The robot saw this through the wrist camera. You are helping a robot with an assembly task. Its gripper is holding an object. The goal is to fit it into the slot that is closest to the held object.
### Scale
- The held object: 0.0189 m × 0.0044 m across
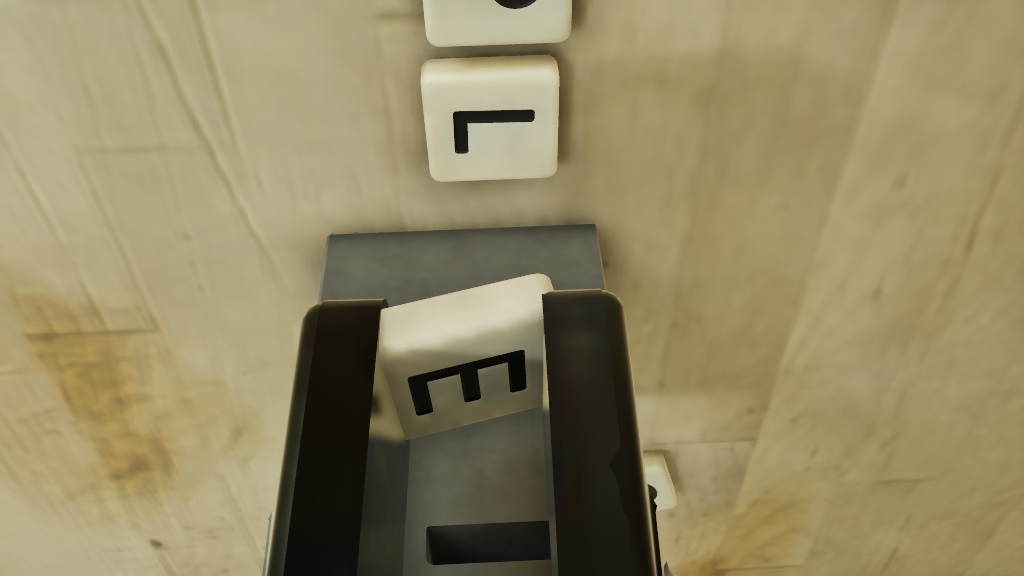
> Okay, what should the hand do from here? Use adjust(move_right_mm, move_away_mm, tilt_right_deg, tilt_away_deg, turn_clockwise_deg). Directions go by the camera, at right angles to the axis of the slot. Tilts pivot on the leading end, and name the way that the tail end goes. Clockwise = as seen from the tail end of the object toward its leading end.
adjust(3.4, -3.3, 1, 9, 12)
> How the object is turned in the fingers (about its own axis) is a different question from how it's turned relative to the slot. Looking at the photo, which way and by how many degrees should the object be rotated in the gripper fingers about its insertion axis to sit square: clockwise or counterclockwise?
clockwise, 13°
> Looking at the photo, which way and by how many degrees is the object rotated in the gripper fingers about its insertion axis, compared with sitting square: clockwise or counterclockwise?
counterclockwise, 13°
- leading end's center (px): (468, 408)
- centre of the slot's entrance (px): (506, 541)
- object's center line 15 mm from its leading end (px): (457, 335)
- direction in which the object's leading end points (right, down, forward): [0.03, 0.56, 0.83]
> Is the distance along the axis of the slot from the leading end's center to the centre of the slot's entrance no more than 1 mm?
no
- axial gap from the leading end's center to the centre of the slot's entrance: 23.3 mm
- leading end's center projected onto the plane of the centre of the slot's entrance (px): (477, 519)
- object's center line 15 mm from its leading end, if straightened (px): (460, 313)
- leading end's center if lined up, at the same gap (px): (502, 432)
